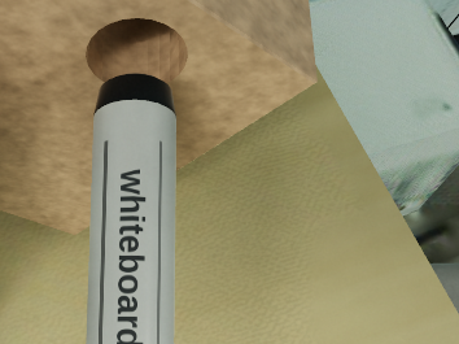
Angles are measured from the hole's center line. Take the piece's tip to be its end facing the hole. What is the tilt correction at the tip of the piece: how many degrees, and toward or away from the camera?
9° away from the camera
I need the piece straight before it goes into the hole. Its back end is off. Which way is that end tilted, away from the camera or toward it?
Away from the camera.
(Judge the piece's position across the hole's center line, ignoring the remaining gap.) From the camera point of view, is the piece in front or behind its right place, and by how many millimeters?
In front, 1.8 mm
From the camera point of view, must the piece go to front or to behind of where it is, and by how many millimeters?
To behind, 1.8 mm
